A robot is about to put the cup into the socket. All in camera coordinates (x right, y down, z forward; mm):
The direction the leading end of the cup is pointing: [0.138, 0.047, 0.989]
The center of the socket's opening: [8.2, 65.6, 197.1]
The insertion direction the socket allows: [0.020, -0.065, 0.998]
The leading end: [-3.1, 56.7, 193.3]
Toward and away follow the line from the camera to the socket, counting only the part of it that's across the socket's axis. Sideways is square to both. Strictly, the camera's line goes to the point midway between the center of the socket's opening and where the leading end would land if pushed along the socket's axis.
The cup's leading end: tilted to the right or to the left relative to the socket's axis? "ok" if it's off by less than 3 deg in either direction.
right

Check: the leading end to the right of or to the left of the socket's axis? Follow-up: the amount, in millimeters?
left, 11.4 mm

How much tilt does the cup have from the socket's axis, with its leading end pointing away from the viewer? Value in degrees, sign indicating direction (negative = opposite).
6

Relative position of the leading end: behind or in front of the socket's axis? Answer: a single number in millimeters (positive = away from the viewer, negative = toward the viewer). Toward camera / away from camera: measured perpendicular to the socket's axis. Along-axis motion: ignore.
-8.9
